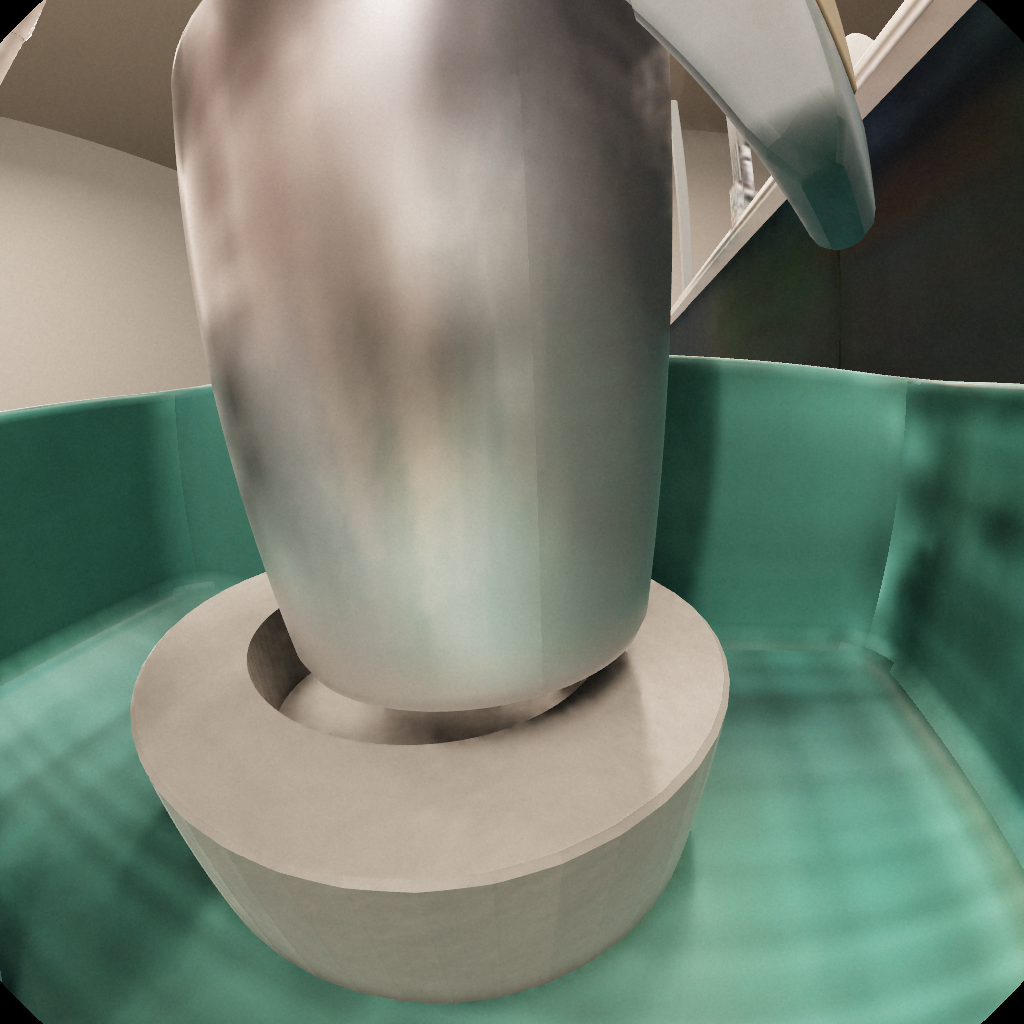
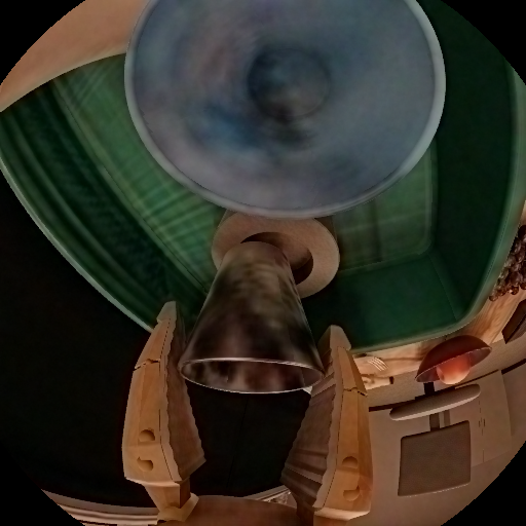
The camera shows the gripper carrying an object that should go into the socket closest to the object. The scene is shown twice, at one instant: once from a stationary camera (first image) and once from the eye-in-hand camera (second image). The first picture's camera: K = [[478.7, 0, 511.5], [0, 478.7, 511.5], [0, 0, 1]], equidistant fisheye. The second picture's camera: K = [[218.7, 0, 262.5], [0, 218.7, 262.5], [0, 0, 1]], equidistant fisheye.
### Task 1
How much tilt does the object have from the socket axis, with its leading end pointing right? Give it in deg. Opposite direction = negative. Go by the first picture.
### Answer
4.3
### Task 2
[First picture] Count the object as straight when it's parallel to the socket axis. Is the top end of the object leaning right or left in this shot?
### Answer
Left.
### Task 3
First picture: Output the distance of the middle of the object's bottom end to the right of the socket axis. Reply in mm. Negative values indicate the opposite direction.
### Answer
7
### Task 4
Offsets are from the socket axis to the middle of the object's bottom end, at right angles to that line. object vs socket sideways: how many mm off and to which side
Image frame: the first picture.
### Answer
7 mm, right
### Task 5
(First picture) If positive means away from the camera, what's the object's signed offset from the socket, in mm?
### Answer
-10 mm
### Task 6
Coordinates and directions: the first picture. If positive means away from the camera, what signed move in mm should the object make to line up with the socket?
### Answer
+10 mm
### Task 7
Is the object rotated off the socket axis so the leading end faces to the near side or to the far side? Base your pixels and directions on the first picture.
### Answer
near side
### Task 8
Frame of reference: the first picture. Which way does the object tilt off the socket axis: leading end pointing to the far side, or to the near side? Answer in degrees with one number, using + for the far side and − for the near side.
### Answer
-6.1
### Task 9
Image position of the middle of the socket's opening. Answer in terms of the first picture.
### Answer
(422, 626)
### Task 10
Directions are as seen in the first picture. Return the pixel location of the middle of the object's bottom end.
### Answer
(471, 629)
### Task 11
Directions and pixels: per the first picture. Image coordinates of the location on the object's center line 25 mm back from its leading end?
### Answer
(447, 436)
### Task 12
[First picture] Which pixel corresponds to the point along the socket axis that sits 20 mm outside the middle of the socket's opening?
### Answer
(412, 498)
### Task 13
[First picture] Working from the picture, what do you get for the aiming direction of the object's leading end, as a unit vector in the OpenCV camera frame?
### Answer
[0.10, 0.98, 0.15]
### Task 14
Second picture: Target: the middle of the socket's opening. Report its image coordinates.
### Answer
(273, 263)
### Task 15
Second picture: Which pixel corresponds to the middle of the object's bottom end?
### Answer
(255, 264)
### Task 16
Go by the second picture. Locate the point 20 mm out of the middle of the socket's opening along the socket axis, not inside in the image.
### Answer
(270, 286)
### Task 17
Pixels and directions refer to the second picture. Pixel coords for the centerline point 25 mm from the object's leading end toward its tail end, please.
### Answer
(254, 295)
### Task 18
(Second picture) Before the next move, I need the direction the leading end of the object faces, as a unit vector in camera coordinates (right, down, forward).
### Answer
[0.01, -0.72, 0.69]
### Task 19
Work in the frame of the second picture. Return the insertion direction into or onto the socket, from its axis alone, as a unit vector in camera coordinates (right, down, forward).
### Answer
[0.14, -0.71, 0.69]
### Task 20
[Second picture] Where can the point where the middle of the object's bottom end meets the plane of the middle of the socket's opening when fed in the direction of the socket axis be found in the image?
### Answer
(256, 260)
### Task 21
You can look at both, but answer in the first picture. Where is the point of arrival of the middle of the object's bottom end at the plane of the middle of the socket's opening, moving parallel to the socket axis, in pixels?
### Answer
(473, 656)
